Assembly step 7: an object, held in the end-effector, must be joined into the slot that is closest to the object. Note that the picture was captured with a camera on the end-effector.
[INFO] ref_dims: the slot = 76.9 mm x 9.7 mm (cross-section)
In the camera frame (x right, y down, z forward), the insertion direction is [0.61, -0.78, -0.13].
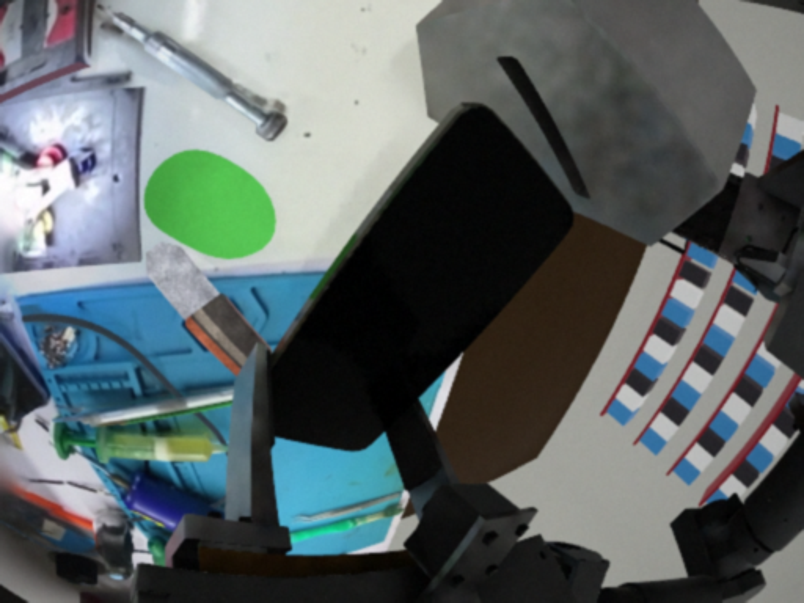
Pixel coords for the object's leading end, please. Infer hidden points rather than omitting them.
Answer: (535, 161)
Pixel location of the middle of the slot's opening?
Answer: (553, 136)
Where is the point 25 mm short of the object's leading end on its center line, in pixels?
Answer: (494, 211)
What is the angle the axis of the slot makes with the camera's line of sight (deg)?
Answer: 61
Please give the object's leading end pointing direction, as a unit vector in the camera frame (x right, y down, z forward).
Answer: [0.61, -0.74, -0.29]
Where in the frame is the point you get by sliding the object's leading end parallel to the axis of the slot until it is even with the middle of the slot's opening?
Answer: (553, 136)
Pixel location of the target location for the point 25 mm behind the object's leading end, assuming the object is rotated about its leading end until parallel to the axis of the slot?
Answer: (497, 211)
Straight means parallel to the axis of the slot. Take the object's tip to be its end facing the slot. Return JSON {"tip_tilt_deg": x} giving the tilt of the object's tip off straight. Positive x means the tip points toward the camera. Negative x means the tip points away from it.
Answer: {"tip_tilt_deg": 10}
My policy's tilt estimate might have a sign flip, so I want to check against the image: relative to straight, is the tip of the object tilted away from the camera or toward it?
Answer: The tip is tilted toward the camera.
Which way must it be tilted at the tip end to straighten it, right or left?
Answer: left
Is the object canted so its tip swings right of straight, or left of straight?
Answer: Right
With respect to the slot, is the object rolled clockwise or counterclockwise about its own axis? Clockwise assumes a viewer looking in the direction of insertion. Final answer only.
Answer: counterclockwise
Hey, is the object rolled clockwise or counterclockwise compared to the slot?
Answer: counterclockwise
